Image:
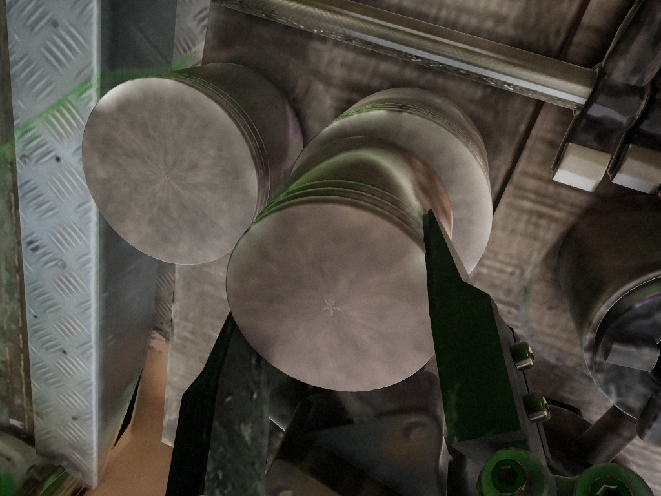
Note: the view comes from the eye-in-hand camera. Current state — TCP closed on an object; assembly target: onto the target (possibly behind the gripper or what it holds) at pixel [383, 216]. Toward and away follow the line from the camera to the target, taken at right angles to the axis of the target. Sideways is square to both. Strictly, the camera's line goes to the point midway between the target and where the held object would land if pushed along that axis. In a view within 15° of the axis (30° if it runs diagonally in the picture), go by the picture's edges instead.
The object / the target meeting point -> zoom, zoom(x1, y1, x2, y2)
zoom(170, 0, 570, 400)
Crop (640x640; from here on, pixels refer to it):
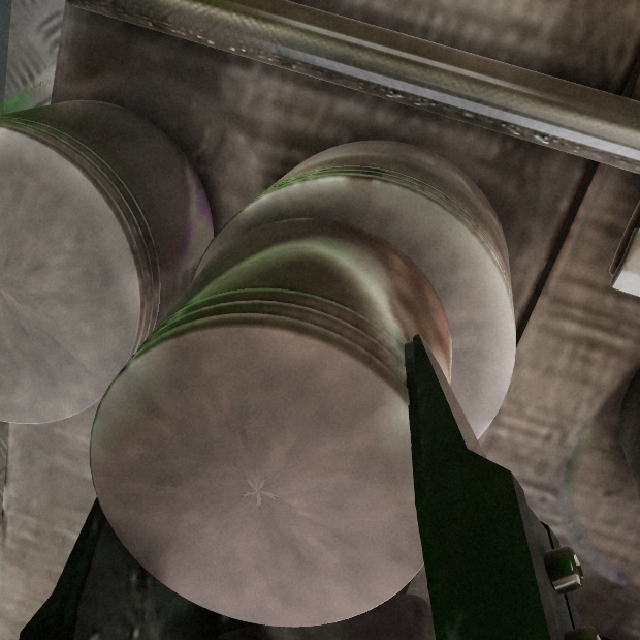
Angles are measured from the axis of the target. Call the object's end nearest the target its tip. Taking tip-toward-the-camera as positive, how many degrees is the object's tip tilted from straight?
4 degrees
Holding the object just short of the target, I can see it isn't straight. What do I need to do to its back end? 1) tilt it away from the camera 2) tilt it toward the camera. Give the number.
2
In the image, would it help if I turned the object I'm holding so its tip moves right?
Yes
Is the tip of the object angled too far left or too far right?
Too far left
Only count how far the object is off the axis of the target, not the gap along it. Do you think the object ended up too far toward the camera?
Yes
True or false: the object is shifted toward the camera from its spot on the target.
True
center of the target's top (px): (342, 346)
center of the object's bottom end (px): (313, 349)
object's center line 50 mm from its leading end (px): (261, 484)
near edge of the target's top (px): (416, 190)
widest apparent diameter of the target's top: 337 px
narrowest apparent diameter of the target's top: 310 px
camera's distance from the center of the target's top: 19.7 cm
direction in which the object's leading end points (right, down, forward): [0.22, -0.47, 0.85]
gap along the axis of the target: 20.4 mm
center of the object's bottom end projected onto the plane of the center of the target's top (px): (329, 318)
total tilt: 5 deg
